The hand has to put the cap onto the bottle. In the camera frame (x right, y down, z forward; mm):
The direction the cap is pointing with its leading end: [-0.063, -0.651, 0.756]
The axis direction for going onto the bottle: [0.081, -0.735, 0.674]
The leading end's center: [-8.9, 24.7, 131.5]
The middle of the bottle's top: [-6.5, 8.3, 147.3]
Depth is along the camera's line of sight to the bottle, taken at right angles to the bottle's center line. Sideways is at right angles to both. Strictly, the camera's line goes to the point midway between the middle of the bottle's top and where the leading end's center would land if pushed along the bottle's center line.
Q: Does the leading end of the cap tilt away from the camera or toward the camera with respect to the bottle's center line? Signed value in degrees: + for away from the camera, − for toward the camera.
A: 8
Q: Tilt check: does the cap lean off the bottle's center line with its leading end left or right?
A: Left
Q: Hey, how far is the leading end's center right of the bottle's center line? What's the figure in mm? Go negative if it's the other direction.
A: -0.6
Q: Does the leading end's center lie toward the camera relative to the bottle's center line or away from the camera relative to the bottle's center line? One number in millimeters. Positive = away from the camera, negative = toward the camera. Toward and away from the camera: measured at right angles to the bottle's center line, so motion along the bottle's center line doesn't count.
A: -0.5
